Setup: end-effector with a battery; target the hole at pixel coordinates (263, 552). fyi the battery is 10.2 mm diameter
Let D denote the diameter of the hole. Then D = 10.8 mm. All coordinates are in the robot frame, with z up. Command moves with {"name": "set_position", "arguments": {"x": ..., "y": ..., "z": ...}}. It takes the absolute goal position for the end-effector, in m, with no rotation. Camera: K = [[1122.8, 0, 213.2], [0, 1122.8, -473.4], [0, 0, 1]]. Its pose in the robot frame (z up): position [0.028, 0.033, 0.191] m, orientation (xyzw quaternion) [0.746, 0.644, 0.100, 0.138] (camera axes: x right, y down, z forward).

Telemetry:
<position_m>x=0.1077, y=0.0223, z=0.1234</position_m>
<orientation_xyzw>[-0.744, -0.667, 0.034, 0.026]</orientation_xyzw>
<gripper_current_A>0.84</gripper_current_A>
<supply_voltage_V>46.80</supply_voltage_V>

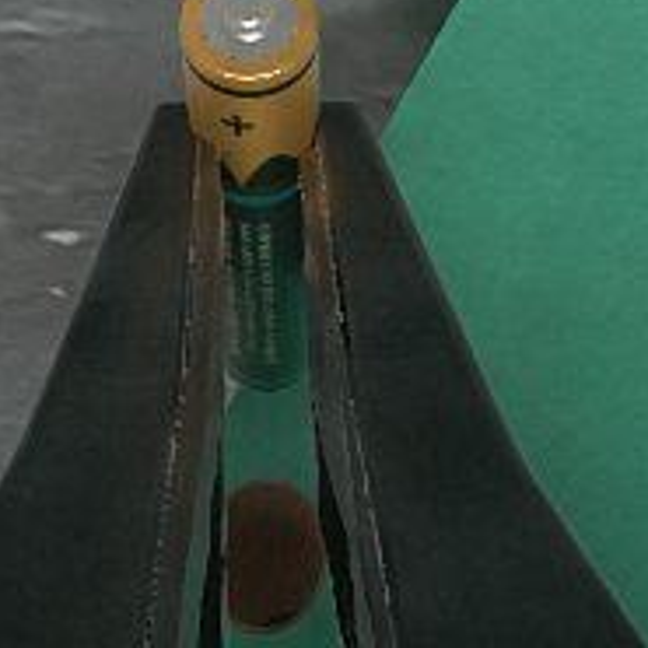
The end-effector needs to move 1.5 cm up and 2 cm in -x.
{"name": "set_position", "arguments": {"x": 0.0877, "y": 0.0223, "z": 0.1384}}
